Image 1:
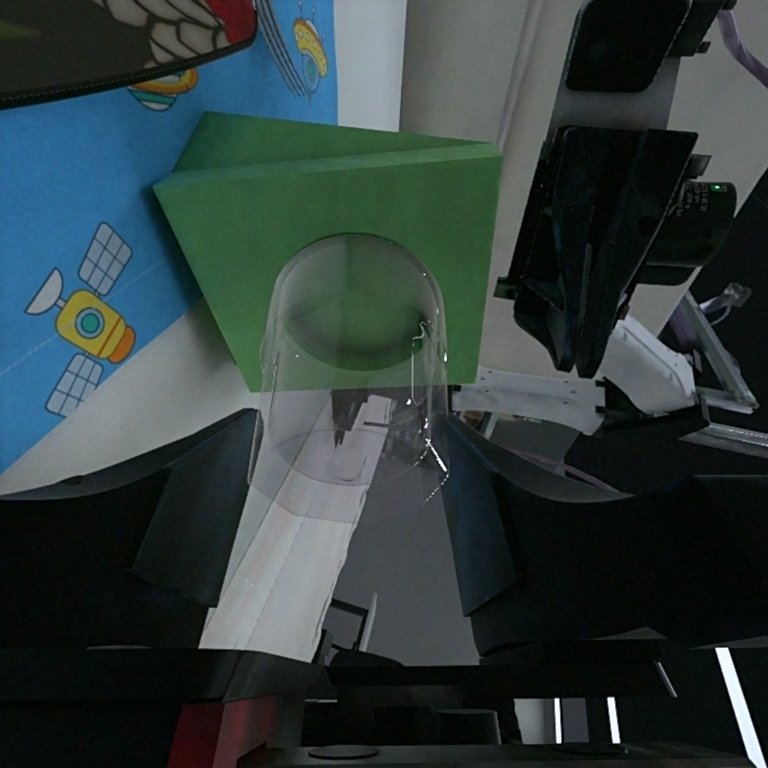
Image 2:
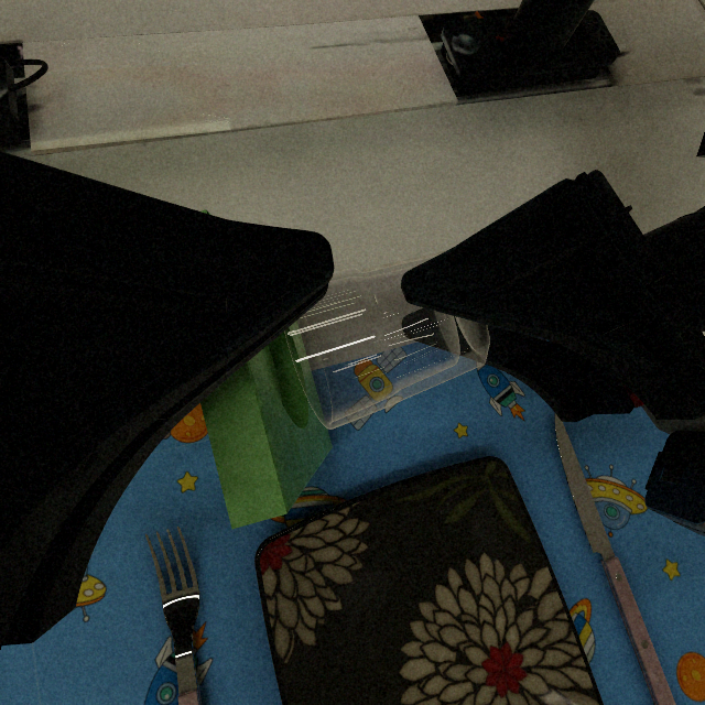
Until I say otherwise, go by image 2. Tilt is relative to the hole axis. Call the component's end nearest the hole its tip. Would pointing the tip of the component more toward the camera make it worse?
No
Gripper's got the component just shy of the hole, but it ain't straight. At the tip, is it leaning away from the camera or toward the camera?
Away
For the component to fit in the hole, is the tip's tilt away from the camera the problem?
Yes
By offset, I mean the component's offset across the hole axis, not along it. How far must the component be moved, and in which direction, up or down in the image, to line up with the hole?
5 mm up
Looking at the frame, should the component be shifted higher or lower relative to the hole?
Higher
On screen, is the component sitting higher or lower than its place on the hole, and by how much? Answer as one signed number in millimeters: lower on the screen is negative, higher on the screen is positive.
-5 mm
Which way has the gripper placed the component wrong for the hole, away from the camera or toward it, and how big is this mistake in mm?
Toward the camera, 3 mm.
